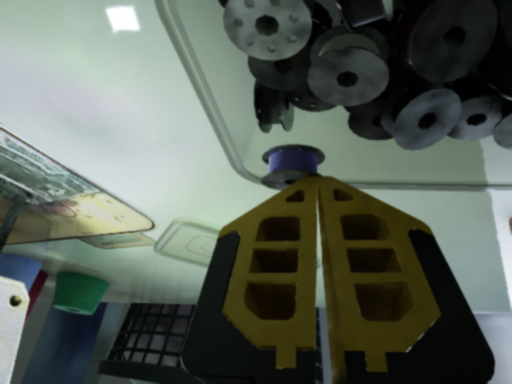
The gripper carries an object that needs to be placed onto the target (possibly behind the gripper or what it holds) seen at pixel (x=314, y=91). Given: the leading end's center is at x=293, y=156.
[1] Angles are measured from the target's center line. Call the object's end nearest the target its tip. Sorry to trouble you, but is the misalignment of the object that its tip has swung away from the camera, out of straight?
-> No
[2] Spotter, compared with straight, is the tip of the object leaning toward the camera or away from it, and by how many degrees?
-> Toward the camera, 11.6°
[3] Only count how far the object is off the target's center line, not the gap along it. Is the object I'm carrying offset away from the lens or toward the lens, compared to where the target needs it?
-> It's offset away from the lens.
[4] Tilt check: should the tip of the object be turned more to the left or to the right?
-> right
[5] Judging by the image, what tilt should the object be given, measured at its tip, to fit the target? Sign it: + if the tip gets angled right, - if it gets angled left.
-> 5.3°
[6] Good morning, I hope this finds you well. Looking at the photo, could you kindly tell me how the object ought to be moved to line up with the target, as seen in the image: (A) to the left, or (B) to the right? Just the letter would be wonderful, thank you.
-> B
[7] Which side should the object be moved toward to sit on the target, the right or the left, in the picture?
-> right
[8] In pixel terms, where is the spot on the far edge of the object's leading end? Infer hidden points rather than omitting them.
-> x=292, y=167
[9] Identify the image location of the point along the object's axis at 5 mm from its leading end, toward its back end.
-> x=293, y=171
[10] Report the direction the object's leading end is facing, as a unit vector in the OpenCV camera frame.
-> [0.04, -0.96, 0.29]
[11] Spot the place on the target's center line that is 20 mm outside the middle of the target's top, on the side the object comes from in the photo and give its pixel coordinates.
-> x=310, y=139
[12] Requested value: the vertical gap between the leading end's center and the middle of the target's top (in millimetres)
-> 23 mm
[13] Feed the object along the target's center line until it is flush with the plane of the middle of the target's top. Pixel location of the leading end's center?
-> x=299, y=104
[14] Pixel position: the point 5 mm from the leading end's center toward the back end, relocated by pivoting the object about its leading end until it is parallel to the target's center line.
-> x=291, y=169
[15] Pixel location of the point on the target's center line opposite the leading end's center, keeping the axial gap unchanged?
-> x=309, y=146
